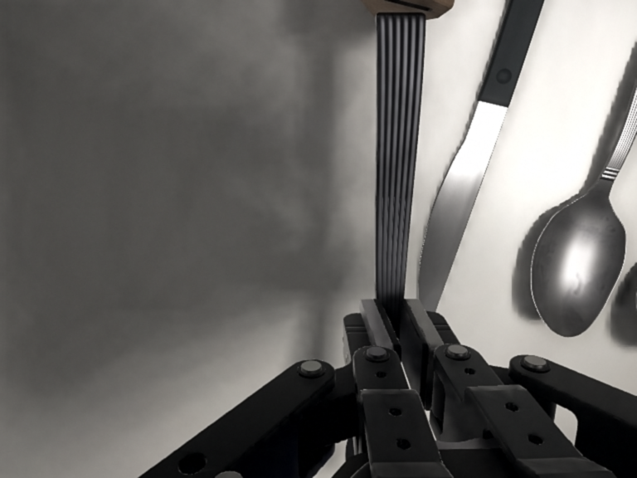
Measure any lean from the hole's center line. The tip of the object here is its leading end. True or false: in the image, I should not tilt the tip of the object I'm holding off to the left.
True

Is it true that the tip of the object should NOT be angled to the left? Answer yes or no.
yes

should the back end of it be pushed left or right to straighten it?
left
